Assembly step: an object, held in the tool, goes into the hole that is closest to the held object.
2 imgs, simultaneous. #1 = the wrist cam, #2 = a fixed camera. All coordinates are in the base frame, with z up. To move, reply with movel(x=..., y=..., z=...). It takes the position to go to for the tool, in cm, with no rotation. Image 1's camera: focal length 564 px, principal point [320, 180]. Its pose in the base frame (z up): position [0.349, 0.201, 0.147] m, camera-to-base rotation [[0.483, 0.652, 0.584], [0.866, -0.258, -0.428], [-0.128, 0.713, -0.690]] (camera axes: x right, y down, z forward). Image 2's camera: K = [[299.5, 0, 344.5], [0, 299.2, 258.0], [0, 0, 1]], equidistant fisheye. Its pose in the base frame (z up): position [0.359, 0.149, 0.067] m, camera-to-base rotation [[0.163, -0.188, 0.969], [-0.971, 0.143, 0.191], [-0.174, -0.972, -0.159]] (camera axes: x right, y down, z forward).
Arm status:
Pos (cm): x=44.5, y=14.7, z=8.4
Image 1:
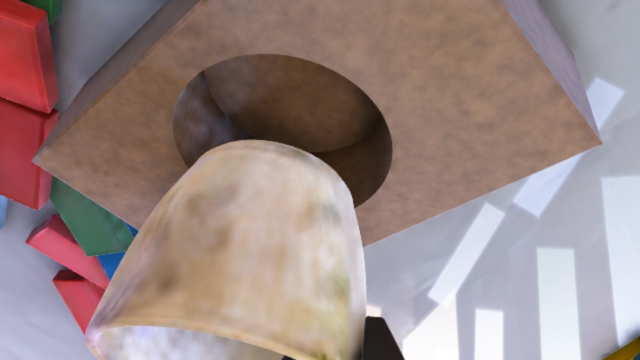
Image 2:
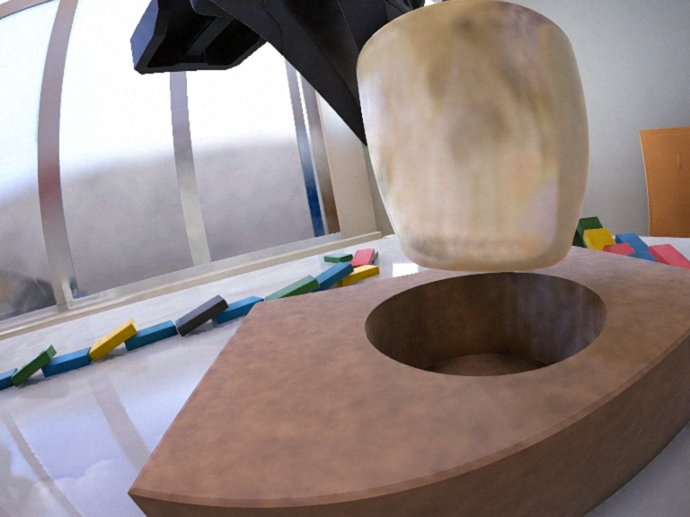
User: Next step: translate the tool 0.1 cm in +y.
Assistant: movel(x=44.5, y=14.8, z=8.4)
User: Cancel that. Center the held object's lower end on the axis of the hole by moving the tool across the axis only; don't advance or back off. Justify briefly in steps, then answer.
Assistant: Now at x=44.5, y=14.7, z=8.4
Move by x=-0.3, y=0.2, z=0.0
x: 44.5 - 0.3 = 44.2
y: 14.7 + 0.2 = 14.9
z: 8.4 + 0.0 = 8.4
Answer: movel(x=44.2, y=14.9, z=8.4)
